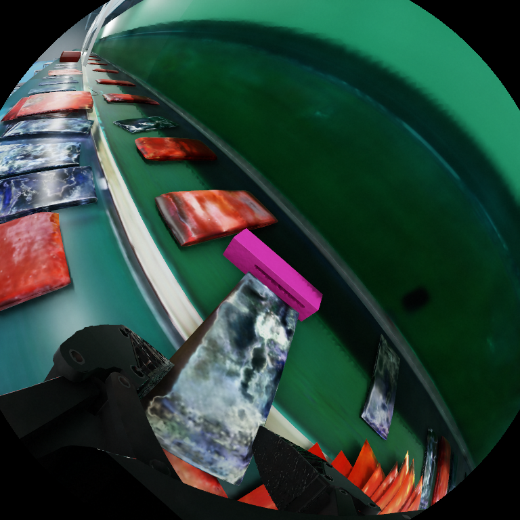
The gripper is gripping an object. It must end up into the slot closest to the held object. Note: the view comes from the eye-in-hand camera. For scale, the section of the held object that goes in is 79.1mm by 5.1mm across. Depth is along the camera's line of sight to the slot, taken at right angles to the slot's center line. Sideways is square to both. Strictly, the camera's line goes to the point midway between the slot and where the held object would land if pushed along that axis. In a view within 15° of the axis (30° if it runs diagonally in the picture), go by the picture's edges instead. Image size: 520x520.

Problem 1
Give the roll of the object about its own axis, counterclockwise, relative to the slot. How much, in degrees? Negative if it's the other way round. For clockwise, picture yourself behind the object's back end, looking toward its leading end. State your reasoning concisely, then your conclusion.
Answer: Across its leading end, its midline runs from [248, 271] to [298, 313]
Matched to the slot, that would run from [248, 271] to [298, 313]
So it's rolled about 0°
Final answer: 0
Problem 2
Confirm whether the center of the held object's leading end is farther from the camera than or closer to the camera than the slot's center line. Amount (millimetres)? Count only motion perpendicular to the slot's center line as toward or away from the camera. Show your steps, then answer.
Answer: Leading end at [274, 293], slot at [279, 287]
Gap along the axis ≈ 8.6 mm
Pushed straight in, it lands at [276, 289]
Its miss has a component of 3.1 px farther from the camera
Scale that way ≈ 0.64 px/mm
Offset = 3.1 / 0.64 = 4.8 mm
Final answer: Farther, 4.8 mm
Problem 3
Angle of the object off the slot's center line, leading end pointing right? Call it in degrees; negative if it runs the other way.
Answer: -3
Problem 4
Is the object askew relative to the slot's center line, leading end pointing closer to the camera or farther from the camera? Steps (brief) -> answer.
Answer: If it were straight, the object would be seen about 42° from end-on
It's seen about 33° from end-on
Its back end leans 42 - 33 = 9° closer to the camera, so its leading end points farther from the camera
Final answer: Farther
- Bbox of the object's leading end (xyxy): [248, 271, 299, 312]
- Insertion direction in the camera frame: [0.40, -0.45, 0.80]
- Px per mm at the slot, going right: 0.8
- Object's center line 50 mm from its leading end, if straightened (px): [256, 321]
